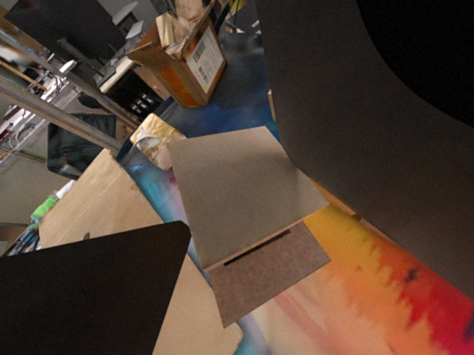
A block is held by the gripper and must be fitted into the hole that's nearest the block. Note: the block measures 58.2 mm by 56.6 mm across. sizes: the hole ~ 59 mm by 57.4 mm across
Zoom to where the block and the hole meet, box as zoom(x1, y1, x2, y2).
zoom(110, 120, 330, 340)
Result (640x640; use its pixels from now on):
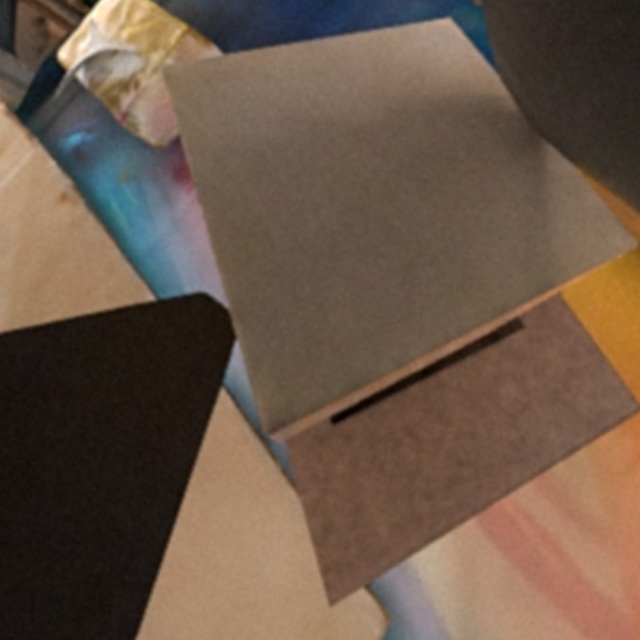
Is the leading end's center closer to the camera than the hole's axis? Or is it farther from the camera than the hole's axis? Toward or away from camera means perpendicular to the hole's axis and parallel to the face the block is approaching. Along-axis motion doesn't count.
closer
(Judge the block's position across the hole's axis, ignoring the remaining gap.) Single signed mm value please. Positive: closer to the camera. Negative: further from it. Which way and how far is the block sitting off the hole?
5
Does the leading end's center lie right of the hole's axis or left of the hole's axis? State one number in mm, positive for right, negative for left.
-12
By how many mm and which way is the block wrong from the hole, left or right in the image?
12 mm left
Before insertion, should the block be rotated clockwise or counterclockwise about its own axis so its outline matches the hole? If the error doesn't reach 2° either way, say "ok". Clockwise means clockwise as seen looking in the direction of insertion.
ok
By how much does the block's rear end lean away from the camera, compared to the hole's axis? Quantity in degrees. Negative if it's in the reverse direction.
-1
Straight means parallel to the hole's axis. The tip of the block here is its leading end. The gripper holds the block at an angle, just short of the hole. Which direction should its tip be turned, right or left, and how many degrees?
Right, 8 degrees
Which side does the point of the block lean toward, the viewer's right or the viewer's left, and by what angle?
The viewer's left, 8°
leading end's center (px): (346, 278)
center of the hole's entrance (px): (389, 277)
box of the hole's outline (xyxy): [267, 175, 525, 426]
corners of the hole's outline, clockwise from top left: (267, 233), (428, 175), (525, 327), (331, 426)
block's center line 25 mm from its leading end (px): (360, 241)
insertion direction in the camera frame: [-0.03, 0.58, 0.81]
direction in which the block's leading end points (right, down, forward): [-0.16, 0.56, 0.81]
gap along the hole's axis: 10 mm
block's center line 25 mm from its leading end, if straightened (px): (345, 238)
